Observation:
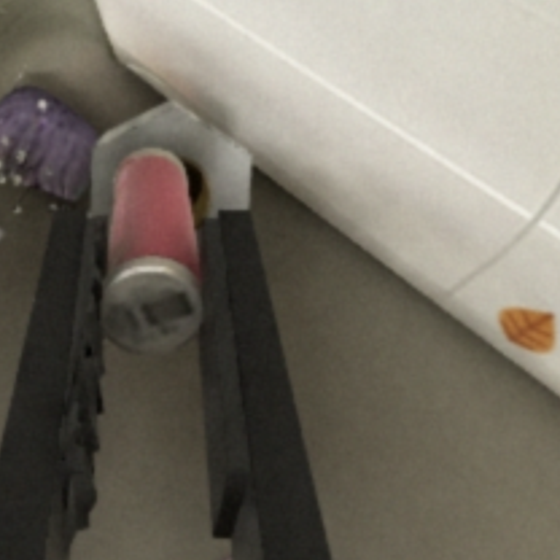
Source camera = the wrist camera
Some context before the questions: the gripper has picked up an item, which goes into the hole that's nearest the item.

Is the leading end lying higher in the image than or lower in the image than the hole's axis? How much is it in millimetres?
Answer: Higher, 5.5 mm

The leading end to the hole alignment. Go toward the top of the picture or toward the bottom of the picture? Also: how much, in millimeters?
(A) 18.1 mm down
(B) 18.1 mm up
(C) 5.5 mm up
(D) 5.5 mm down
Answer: D

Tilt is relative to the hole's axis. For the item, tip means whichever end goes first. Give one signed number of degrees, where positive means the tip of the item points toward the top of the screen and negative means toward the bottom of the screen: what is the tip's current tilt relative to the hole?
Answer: 15

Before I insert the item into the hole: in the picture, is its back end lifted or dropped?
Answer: Dropped
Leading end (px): [150, 181]
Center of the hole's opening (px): [170, 197]
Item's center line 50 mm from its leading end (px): [151, 290]

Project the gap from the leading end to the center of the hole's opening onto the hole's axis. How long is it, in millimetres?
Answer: Hard to tell when looking along the axis: about 0 to 8 mm. A side view would settle it.
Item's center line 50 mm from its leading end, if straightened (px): [148, 231]
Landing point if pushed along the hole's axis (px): [150, 179]
